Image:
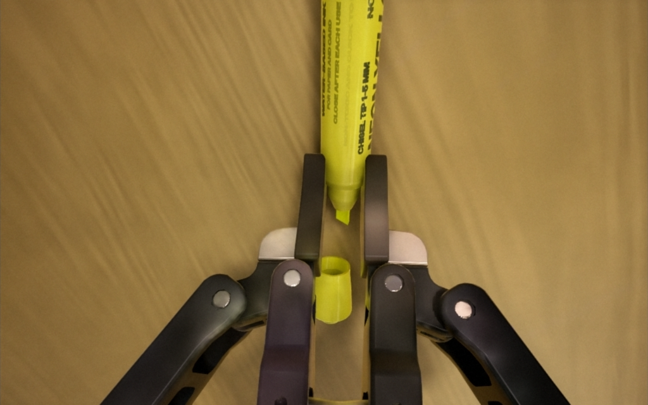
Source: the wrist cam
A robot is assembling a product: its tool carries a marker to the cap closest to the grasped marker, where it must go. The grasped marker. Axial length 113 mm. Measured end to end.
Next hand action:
Swing the marker's back end 10° farther from the camera, pivoting on its leading end. Move the marker 4.0 mm left and 3.1 mm farther from the camera. Then push it straight in.
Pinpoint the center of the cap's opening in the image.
(332, 265)
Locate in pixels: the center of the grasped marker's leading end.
(344, 222)
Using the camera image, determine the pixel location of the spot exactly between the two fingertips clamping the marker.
(344, 170)
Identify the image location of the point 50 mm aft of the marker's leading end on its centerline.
(351, 96)
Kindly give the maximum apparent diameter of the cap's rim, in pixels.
31 px
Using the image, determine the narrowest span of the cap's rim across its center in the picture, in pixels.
18 px
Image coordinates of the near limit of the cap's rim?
(331, 275)
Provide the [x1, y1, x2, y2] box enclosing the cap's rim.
[316, 257, 348, 275]
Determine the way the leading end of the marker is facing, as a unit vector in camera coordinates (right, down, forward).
[-0.01, 0.81, 0.58]
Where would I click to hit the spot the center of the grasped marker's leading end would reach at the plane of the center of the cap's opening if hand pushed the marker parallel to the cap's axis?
(342, 270)
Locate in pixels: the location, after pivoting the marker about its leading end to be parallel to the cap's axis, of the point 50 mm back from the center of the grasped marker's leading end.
(352, 89)
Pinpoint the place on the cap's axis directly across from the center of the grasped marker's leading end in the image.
(334, 218)
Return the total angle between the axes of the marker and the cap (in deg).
10°
